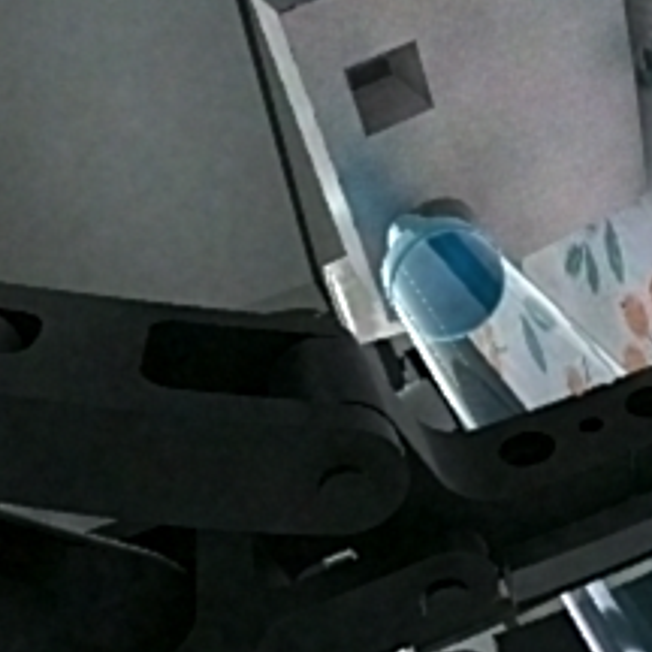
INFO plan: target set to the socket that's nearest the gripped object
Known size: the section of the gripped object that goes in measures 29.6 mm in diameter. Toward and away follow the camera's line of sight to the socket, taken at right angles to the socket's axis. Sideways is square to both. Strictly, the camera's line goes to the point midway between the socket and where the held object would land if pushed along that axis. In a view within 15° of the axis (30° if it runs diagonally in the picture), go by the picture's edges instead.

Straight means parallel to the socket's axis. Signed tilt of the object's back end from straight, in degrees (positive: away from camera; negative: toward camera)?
-14.7°
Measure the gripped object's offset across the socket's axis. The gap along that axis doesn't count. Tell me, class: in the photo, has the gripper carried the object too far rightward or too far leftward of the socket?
It has carried it too far leftward.
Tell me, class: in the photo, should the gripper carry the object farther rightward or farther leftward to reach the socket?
It should carry it farther rightward.
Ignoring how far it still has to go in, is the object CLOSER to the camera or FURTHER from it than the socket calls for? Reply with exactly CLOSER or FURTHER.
CLOSER
